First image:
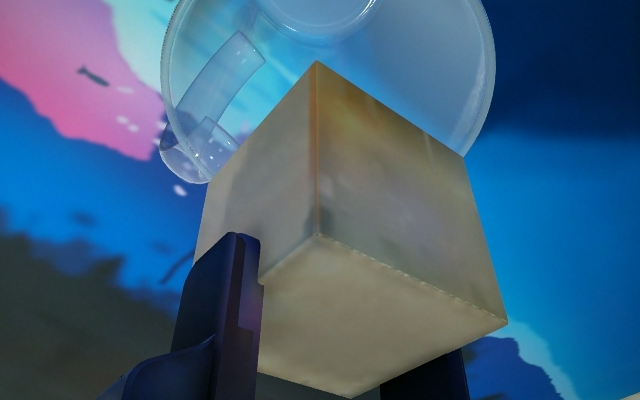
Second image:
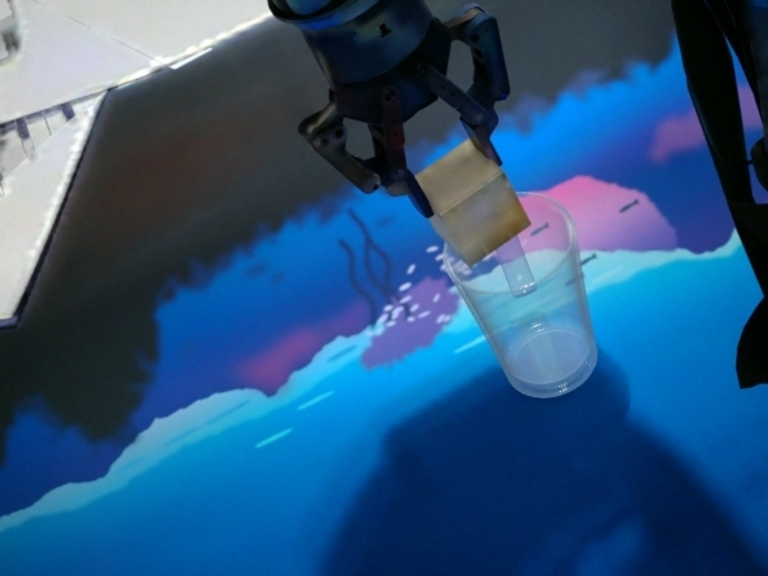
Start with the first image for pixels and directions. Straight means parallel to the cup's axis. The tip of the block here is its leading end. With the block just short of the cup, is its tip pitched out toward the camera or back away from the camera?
Out toward the camera

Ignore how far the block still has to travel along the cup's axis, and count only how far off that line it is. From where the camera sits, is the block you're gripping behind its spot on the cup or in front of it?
Behind

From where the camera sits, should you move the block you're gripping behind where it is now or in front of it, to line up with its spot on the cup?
In front

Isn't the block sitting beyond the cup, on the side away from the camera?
Yes
